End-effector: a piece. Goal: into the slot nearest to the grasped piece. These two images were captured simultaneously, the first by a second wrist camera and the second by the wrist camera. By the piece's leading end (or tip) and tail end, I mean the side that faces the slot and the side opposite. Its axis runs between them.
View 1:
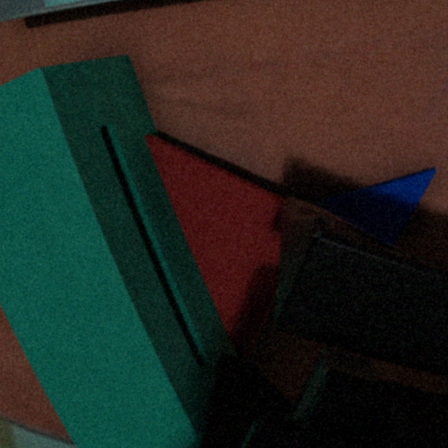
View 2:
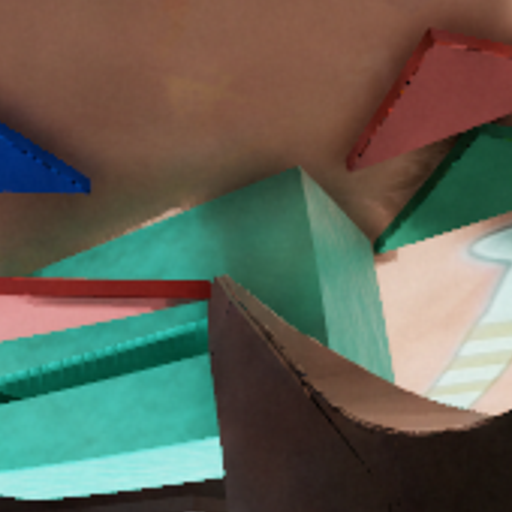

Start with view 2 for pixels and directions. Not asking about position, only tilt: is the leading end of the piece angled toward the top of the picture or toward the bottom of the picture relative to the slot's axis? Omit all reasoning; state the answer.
Up
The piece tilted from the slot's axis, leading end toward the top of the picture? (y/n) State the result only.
Yes
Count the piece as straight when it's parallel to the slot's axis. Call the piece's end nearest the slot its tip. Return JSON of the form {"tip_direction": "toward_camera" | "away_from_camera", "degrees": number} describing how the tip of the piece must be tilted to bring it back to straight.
{"tip_direction": "away_from_camera", "degrees": 2}
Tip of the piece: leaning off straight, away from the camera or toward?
Toward
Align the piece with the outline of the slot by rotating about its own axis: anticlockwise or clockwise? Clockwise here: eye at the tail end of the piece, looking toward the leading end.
Anticlockwise
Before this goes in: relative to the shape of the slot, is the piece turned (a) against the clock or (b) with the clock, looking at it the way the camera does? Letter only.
b
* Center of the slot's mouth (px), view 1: (156, 255)
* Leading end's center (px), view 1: (194, 252)
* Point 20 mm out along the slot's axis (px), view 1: (211, 241)
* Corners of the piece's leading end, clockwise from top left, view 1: (143, 137), (150, 135), (245, 359), (240, 364)
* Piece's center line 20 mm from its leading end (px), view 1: (244, 235)
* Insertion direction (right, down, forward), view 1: [-0.92, 0.31, 0.23]
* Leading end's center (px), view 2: (77, 319)
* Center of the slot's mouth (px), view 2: (81, 370)
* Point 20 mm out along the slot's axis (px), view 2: (27, 350)
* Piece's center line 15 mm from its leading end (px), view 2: (31, 308)
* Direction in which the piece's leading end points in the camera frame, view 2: [0.72, 0.24, 0.65]
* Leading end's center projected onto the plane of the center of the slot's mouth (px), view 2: (97, 327)
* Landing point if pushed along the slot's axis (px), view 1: (173, 257)
